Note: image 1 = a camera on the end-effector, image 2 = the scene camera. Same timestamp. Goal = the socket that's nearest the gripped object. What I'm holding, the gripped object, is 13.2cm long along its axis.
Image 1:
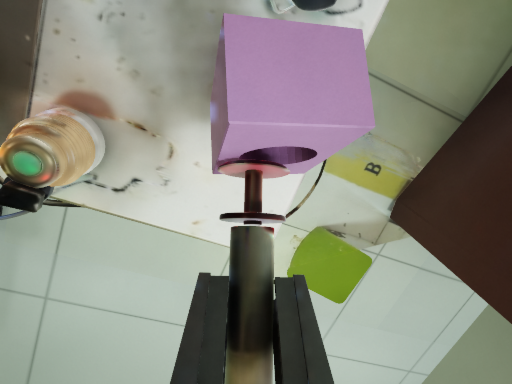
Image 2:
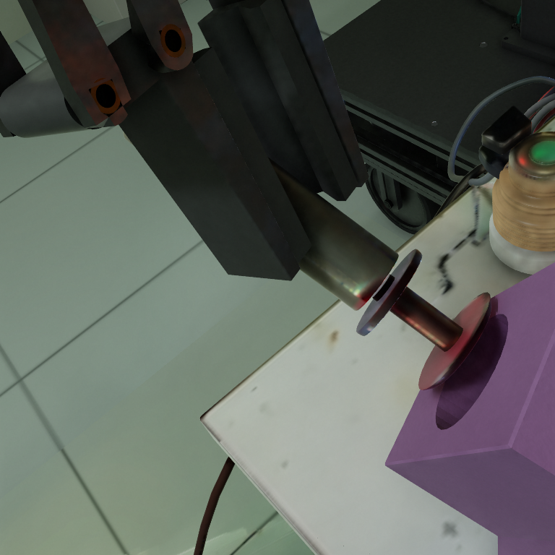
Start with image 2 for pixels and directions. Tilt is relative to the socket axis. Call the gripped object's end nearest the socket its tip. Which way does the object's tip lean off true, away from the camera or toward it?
Toward
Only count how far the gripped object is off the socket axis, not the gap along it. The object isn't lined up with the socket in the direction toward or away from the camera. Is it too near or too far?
Too far
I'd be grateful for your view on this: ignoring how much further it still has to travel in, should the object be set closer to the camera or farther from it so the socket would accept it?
closer
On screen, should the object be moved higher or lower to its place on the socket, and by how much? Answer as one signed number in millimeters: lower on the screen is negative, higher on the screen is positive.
-4.2 mm
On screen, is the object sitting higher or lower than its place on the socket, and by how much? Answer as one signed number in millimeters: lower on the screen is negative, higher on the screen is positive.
+4.2 mm
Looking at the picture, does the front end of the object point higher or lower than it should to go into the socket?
lower
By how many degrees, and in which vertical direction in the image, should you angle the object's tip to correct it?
5° up
